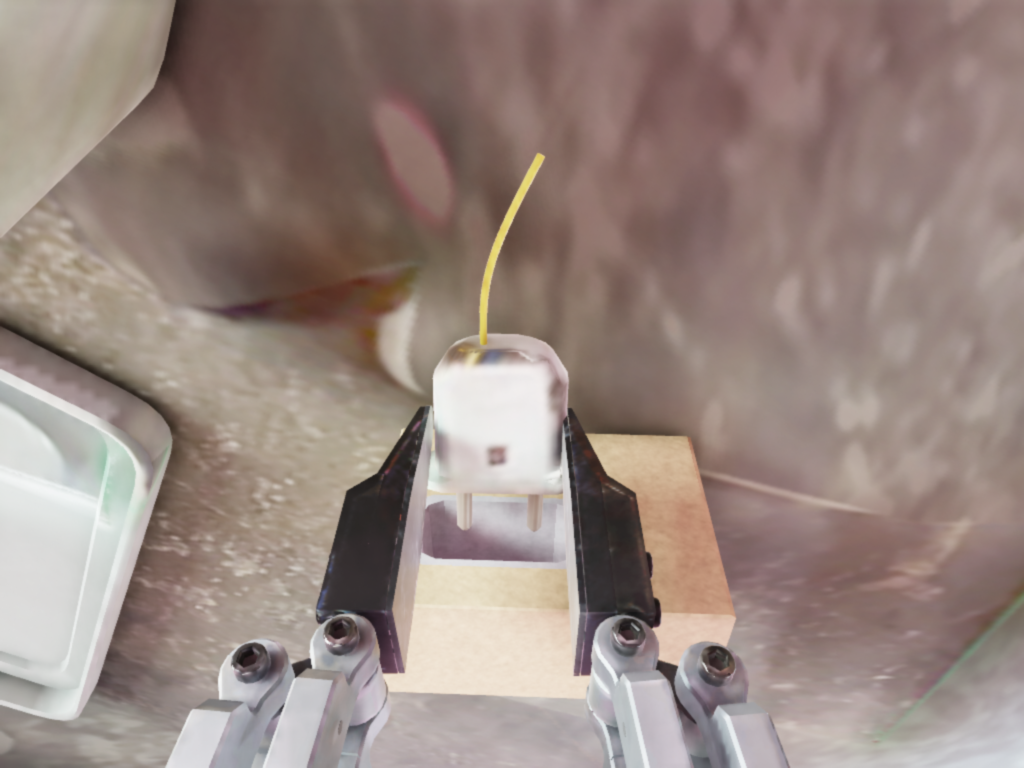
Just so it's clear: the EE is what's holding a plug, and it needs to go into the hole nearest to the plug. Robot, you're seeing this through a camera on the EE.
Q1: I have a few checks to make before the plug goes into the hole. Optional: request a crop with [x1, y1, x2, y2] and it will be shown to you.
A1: [270, 20, 850, 600]
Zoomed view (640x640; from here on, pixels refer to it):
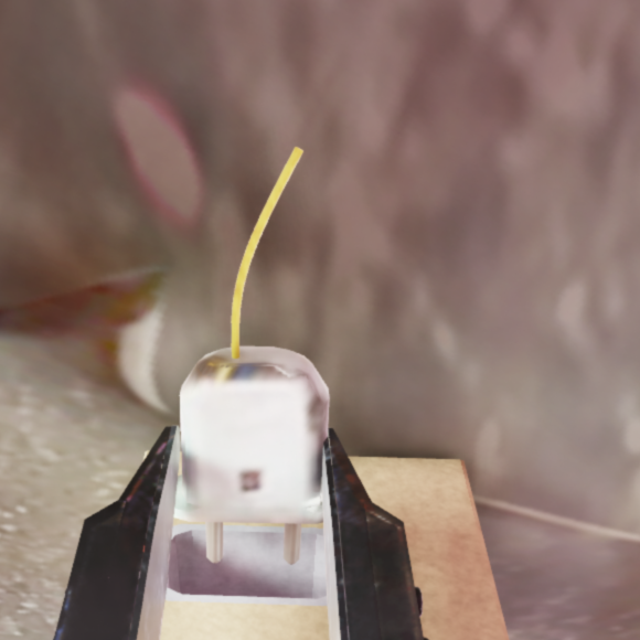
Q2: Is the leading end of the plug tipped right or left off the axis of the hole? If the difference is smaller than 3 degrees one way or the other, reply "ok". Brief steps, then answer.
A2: Leading end at (253, 561)
50 mm back along its center line: (254, 367)
If it were straight, that would be at (252, 386)
The difference has a component of 2.7 px right
At about 5.13 px/mm, that's 2.7 / 5.13 = 0.5 mm
Its tail end leans asin(0.5 / 50) = 1° that way, so its leading end points left
Final answer: ok
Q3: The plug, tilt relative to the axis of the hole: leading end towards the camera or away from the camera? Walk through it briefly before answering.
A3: If it were straight, the plug would be seen about 41° from end-on
It's seen about 49° from end-on
Its tail end leans 49 - 41 = 8° away from the camera, so its leading end points towards the camera
Final answer: Towards
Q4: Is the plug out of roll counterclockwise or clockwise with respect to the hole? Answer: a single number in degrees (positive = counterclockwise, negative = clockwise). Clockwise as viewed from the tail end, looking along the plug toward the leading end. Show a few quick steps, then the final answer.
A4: Across its leading end, its midline runs from (207, 560) to (299, 561)
Matched to the hole, that would run from (207, 559) to (299, 562)
So it's rolled about 1° counterclockwise
Final answer: 1
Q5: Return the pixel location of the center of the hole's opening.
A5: (252, 562)
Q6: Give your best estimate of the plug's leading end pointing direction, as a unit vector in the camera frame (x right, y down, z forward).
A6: [-0.02, 0.87, 0.49]
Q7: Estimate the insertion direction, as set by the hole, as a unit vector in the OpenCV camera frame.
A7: [-0.01, 0.79, 0.61]
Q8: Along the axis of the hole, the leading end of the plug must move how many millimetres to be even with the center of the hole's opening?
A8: 1.2 mm
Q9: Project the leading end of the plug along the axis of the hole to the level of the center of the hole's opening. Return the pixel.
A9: (253, 564)
